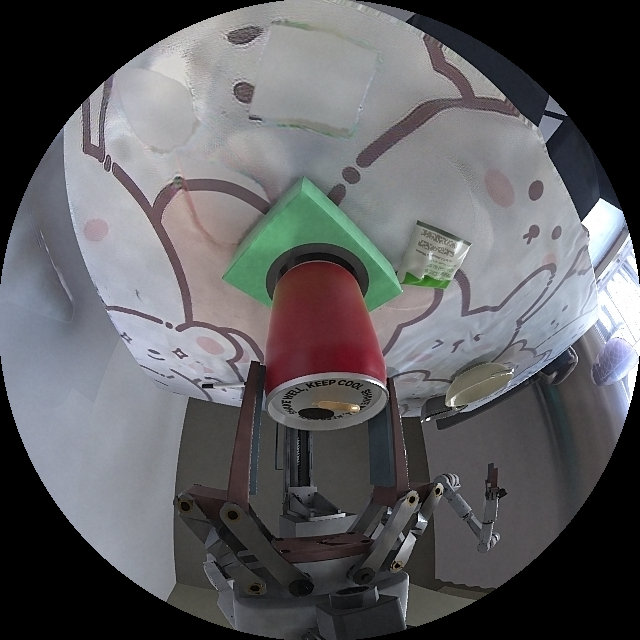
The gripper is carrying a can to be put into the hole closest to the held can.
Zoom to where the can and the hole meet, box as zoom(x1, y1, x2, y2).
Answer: zoom(150, 230, 430, 510)
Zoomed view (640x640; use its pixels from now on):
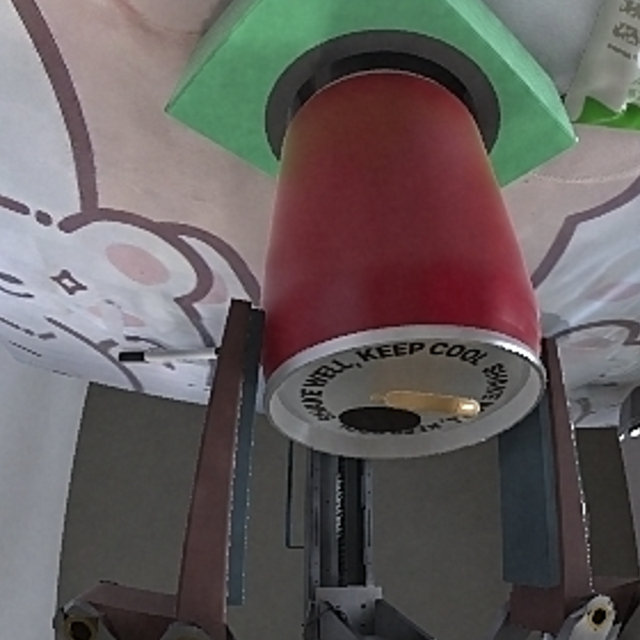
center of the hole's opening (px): (382, 131)
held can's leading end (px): (381, 154)
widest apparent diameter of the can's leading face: 188 px
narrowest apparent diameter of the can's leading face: 152 px
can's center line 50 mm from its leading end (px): (393, 272)
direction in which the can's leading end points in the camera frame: [-0.07, -0.67, 0.74]
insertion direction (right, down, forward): [-0.03, -0.77, 0.64]
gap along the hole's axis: 11 mm
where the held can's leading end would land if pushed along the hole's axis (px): (381, 131)

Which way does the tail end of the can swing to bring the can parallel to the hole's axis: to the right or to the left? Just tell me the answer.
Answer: left

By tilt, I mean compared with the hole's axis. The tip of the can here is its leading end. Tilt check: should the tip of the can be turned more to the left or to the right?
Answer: right

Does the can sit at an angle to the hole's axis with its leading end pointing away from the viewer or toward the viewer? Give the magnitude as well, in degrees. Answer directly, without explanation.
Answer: away, 8 degrees
